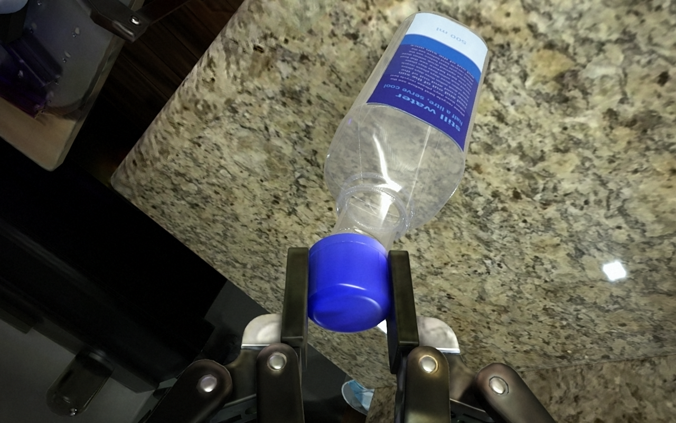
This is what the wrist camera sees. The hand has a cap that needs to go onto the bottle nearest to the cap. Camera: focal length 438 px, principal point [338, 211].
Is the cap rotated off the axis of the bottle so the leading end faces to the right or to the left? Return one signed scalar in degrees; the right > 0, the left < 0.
-18
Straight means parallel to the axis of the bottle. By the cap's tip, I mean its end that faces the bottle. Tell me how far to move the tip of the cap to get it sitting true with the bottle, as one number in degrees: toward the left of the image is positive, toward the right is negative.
-18°
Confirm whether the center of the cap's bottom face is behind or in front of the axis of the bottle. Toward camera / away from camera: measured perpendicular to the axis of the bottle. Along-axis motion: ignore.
in front
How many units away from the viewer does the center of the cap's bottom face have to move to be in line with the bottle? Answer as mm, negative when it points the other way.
7
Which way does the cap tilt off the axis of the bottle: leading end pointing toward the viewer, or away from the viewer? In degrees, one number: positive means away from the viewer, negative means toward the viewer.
5
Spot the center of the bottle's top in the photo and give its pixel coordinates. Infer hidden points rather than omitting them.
[358, 247]
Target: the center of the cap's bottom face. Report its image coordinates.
[347, 260]
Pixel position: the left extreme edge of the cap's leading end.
[307, 253]
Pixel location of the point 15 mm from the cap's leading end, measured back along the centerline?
[347, 293]
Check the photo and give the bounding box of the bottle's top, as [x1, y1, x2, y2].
[329, 225, 387, 268]
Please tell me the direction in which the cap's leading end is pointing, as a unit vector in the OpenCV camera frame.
[0.01, -0.71, 0.71]
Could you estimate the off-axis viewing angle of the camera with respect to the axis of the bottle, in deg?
52
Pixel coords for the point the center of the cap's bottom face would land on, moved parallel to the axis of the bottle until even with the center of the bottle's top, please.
[357, 236]
